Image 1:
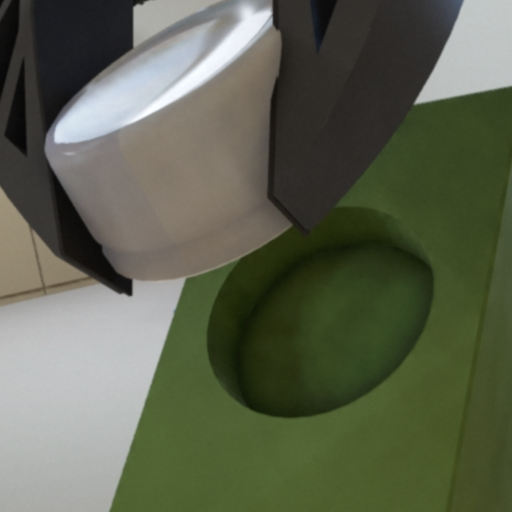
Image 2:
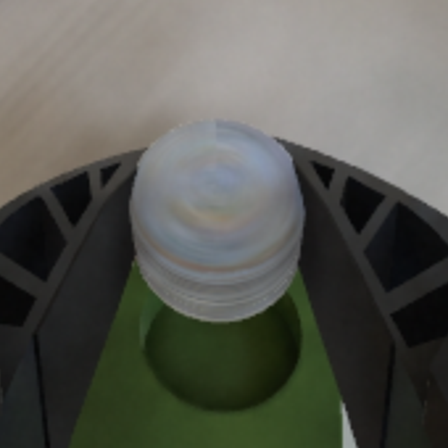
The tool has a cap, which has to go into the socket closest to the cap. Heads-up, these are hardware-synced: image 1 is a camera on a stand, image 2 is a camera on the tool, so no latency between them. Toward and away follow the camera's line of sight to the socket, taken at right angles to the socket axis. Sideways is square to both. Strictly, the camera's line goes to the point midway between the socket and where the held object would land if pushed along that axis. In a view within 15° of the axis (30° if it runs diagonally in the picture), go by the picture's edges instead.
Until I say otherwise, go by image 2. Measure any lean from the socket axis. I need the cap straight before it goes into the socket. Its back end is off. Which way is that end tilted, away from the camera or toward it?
Toward the camera.
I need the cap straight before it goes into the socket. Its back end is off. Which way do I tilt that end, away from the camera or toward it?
Away from the camera.
